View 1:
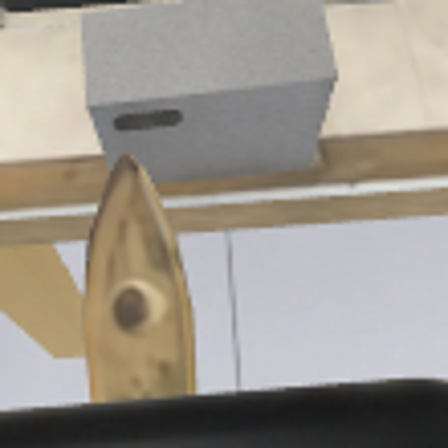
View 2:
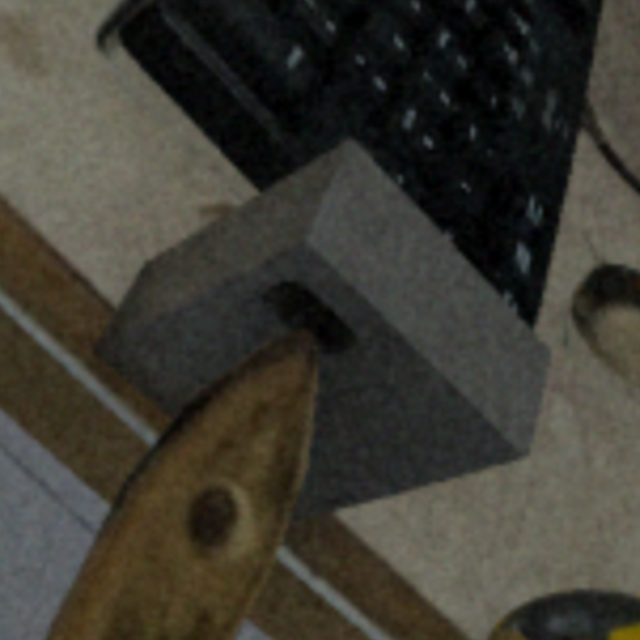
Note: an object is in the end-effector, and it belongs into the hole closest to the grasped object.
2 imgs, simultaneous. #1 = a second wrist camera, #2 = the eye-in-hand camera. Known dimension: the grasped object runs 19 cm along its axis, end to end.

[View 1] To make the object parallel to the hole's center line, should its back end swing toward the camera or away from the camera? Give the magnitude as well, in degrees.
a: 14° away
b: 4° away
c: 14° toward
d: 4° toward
d
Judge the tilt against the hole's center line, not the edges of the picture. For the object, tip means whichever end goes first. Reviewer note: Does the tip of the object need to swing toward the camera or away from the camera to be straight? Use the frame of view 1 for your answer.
The tip needs to swing 4° away from the camera.
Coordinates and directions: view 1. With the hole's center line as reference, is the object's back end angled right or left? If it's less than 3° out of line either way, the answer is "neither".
neither
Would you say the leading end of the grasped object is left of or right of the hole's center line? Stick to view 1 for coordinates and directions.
left
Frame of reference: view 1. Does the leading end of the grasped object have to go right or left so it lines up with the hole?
right
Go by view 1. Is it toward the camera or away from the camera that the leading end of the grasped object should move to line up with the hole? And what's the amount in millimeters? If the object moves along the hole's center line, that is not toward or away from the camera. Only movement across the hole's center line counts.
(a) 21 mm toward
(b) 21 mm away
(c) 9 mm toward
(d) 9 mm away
d
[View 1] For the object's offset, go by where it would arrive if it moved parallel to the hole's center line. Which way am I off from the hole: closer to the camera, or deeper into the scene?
Closer to the camera.
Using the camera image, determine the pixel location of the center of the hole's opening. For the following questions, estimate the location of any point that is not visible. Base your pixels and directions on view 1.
(147, 120)
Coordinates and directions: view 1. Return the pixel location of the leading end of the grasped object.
(126, 155)
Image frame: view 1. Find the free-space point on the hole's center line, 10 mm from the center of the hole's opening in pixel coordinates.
(151, 160)
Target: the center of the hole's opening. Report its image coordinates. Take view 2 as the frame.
(309, 319)
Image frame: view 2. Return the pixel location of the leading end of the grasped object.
(302, 336)
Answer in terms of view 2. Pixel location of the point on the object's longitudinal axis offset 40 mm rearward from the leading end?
(181, 570)
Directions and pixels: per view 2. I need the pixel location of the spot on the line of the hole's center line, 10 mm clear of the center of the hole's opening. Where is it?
(289, 366)
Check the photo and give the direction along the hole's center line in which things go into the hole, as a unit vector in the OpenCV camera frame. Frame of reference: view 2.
[0.37, -0.64, 0.67]
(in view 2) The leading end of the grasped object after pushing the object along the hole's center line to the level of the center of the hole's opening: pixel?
(326, 280)
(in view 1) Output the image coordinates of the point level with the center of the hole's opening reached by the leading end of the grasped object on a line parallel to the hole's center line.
(122, 108)
